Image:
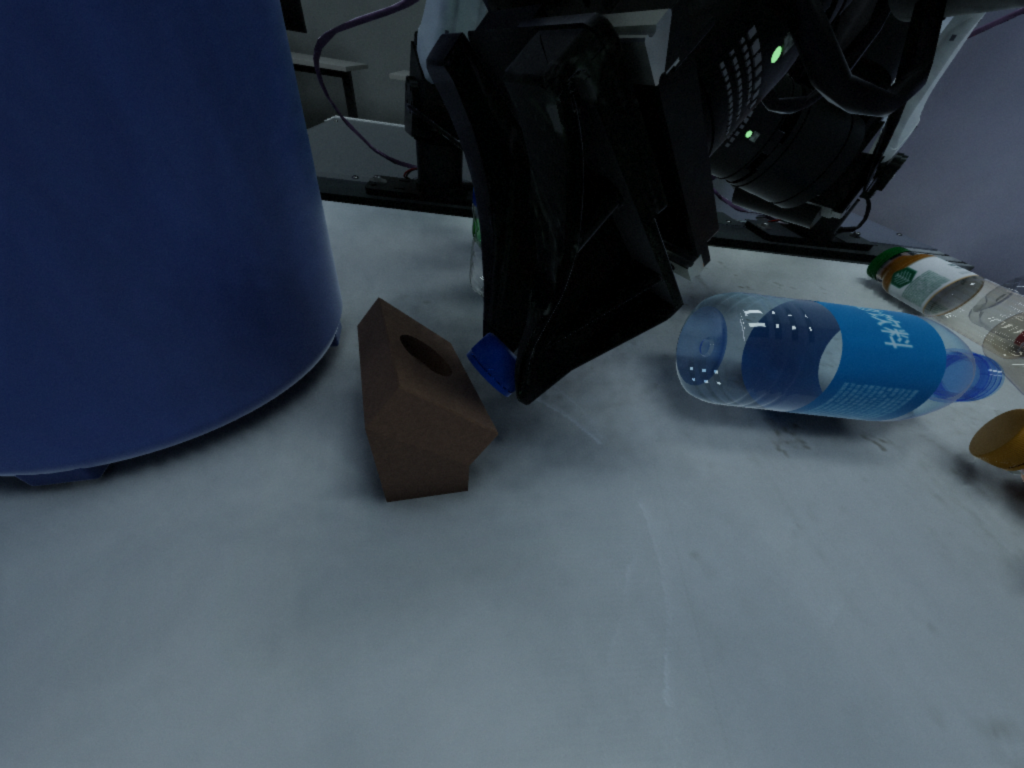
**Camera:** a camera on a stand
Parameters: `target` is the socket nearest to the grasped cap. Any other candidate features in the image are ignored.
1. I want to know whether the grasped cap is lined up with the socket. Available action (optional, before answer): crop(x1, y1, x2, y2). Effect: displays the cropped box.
crop(360, 260, 580, 480)
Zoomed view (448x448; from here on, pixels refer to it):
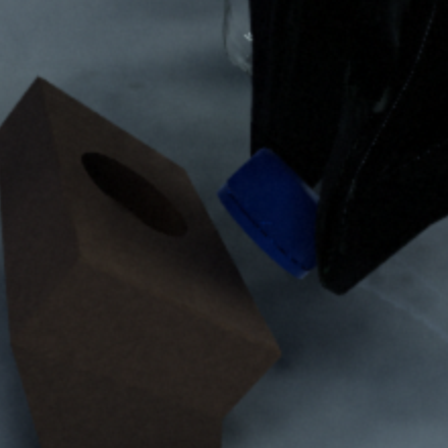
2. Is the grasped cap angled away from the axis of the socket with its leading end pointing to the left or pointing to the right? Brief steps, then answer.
Leading end at [260, 234]
10 mm back along its center line: [290, 205]
If it were straight, that would be at [287, 203]
The difference has a component of 3.8 px to the right
At about 4.2 px/mm, that's 3.8 / 4.2 = 0.9 mm
Its rear end leans asin(0.9 / 10) = 5° that way, so its leading end points to the left
So: Left
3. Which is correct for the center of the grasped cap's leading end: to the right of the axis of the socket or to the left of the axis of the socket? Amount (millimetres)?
28.4 mm right
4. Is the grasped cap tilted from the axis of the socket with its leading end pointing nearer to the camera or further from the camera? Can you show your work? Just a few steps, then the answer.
If it were straight, the grasped cap would be seen about 77° from end-on
It's seen about 82° from end-on
Its rear end leans 82 - 77 = 5° further from the camera, so its leading end points nearer to the camera
So: Nearer
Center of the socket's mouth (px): [136, 194]
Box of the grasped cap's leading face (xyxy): [216, 190, 302, 278]
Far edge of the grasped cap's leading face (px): [262, 224]
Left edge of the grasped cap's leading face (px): [217, 190]
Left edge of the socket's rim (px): [85, 152]
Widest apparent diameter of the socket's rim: 131 px
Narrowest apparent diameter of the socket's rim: 37 px
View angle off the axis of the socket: 73°
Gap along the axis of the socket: 12.3 mm
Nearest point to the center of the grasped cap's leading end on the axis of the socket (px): [168, 155]
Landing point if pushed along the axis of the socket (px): [228, 271]
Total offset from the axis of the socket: 28.5 mm
